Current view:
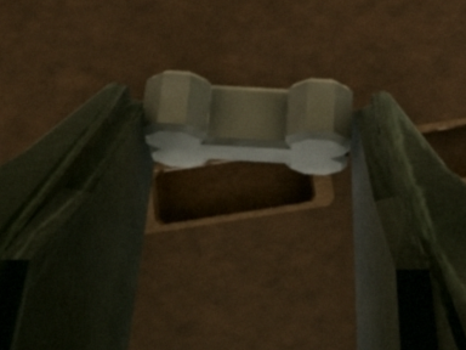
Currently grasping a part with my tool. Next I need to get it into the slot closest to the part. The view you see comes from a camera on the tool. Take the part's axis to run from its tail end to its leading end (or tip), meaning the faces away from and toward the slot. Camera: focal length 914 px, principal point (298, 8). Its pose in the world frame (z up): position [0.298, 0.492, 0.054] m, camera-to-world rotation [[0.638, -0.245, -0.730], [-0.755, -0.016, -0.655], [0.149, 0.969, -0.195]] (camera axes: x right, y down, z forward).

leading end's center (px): (250, 143)
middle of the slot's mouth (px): (233, 186)
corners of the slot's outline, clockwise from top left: (149, 171), (308, 147), (316, 201), (155, 226)
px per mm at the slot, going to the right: 4.9
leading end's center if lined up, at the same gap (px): (228, 183)
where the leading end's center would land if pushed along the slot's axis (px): (250, 154)

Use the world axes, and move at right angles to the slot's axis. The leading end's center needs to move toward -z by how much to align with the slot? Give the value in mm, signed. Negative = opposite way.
-5.9

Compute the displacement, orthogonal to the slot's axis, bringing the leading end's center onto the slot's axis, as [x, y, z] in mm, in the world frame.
[-2.7, 3.5, 5.9]

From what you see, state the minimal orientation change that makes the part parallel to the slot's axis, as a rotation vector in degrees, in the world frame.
[11, -14, 1]

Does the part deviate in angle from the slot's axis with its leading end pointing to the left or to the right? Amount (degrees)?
right, 1°

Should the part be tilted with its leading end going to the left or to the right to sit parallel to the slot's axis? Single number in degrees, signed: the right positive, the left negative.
-1

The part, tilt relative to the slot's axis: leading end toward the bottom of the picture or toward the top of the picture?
down

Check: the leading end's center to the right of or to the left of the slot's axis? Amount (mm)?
right, 3.5 mm

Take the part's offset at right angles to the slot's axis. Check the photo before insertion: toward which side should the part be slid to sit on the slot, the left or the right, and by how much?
The left, 3.5 mm

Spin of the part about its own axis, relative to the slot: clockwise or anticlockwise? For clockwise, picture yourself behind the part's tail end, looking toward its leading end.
clockwise

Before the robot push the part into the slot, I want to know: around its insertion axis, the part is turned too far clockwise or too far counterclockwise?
Too far clockwise

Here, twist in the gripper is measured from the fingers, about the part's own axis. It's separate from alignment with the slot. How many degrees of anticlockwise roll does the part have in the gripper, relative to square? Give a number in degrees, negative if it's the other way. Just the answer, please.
-2

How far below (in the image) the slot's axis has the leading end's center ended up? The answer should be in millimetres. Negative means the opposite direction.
-6.5

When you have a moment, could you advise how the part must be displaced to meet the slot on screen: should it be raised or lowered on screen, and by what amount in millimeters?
Lowered, 6.5 mm
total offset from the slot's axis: 7.3 mm
